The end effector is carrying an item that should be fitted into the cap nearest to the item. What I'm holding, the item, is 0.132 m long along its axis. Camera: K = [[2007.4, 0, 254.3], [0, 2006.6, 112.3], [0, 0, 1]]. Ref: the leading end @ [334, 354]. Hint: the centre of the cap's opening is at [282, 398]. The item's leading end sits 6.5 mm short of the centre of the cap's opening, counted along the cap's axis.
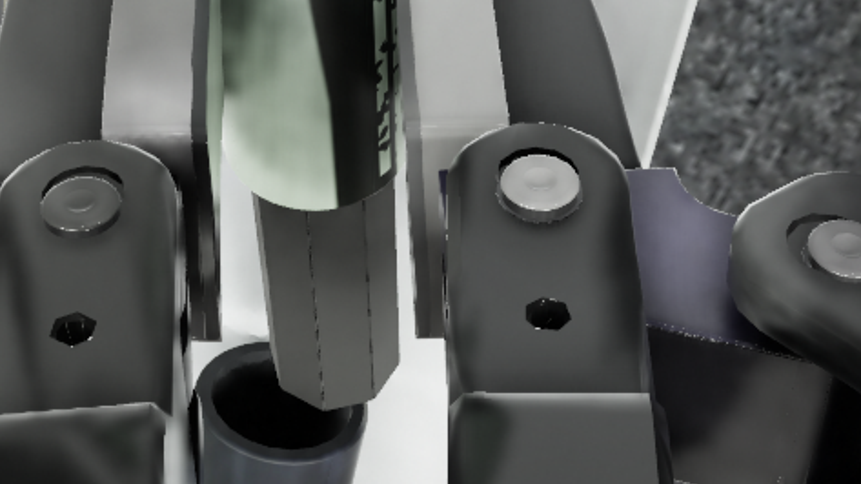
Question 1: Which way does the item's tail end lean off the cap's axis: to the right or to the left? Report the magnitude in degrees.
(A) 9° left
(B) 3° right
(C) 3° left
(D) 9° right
A
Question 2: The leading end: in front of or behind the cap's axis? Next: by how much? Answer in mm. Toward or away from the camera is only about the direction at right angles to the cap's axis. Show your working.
Leading end at [334, 354], cap at [282, 398]
Gap along the axis ≈ 6.5 mm
Pushed straight in, it lands at [325, 399]
Its miss has a component of 7.1 px away from the viewer
Scale that way ≈ 6.36 px/mm
Offset = 7.1 / 6.36 = 1.1 mm
Final answer: 1.1 mm behind
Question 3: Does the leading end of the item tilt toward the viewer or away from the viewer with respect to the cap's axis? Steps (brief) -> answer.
If it were straight, the item would be seen about 49° from end-on
It's seen about 33° from end-on
Its tail end leans 49 - 33 = 16° toward the viewer, so its leading end points away from the viewer
Final answer: Away
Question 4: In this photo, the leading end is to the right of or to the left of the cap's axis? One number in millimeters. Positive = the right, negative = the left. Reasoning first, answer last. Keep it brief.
Leading end at [334, 354], cap at [282, 398]
Gap along the axis ≈ 6.5 mm
Pushed straight in, it lands at [325, 399]
Its miss has a component of 43.3 px to the right
Scale that way ≈ 9.33 px/mm
Offset = 43.3 / 9.33 = 4.6 mm
Final answer: 4.6
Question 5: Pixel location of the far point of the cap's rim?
[291, 351]
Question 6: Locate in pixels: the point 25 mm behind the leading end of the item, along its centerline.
[324, 213]
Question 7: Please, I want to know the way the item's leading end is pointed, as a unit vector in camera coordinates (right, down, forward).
[0.07, 0.64, 0.77]
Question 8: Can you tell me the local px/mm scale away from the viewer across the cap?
6.4
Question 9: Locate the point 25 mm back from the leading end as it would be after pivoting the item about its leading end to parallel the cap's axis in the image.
[372, 166]
